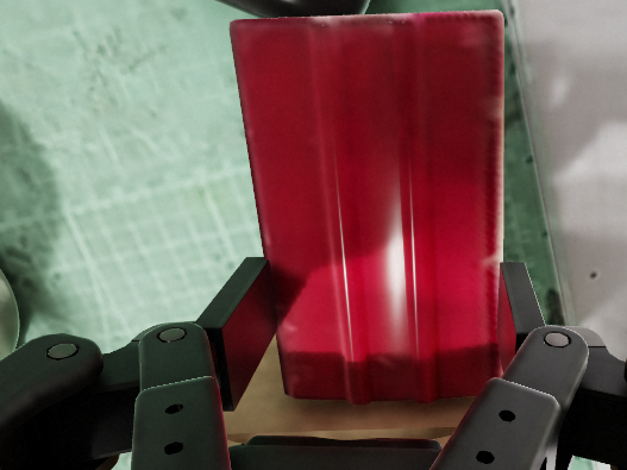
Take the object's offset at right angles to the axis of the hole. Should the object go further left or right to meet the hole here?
left

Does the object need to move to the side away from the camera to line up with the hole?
No
